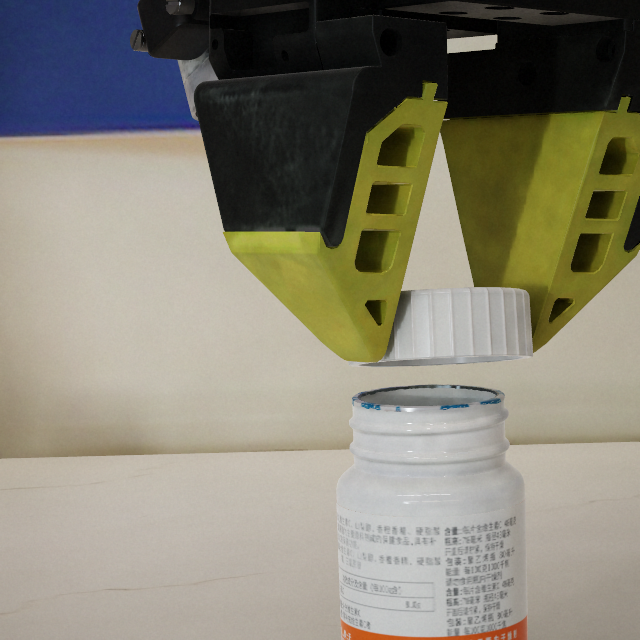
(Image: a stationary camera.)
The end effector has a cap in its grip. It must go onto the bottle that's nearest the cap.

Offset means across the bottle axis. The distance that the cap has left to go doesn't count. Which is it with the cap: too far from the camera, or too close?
Too close to the camera, 5.1 mm.
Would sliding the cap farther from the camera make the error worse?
No
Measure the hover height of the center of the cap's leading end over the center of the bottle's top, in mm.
8.4 mm
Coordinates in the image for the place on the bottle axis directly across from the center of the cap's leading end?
x=427, y=358
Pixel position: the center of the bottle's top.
x=428, y=394
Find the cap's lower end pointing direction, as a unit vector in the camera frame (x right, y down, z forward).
[0.05, 1.00, -0.06]
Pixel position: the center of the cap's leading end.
x=440, y=361
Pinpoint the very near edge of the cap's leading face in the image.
x=440, y=357
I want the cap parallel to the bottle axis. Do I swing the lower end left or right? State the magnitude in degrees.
left, 1°
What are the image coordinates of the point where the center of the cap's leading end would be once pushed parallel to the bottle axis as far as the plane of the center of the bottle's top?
x=441, y=398
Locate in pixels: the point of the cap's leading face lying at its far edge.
x=441, y=365
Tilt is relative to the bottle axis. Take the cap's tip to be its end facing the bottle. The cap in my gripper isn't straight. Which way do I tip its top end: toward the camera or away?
Toward the camera.
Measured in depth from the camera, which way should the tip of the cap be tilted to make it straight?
Away from the camera
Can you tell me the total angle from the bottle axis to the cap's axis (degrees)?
10°
